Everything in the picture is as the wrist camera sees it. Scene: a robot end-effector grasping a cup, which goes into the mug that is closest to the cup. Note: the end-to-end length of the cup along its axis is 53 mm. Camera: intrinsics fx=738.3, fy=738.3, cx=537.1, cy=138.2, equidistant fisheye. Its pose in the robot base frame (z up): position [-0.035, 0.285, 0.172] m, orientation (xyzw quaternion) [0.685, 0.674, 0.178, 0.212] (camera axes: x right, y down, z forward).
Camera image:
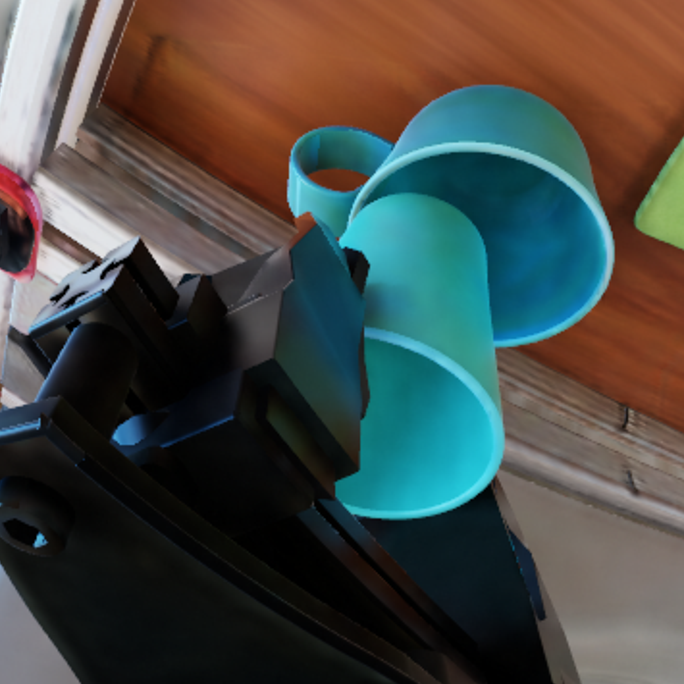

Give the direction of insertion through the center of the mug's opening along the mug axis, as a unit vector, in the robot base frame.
[0.00, 0.00, -1.00]
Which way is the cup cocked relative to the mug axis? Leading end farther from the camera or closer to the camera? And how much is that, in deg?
farther, 10°
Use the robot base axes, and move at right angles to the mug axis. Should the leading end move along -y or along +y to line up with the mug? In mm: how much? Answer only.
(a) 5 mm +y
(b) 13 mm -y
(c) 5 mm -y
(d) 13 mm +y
d
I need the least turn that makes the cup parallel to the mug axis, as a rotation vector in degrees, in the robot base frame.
[2, 9, 0]
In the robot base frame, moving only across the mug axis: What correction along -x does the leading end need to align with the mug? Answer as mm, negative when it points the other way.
-4
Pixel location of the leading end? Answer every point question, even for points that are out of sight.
[415, 254]
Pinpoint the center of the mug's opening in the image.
[478, 259]
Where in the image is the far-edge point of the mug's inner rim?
[458, 340]
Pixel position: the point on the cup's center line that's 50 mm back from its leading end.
[369, 422]
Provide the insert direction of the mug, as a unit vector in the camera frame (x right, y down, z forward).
[0.04, -0.53, 0.85]
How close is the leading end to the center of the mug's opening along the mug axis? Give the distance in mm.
4 mm
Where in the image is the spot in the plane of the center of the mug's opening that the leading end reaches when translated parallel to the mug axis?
[418, 242]
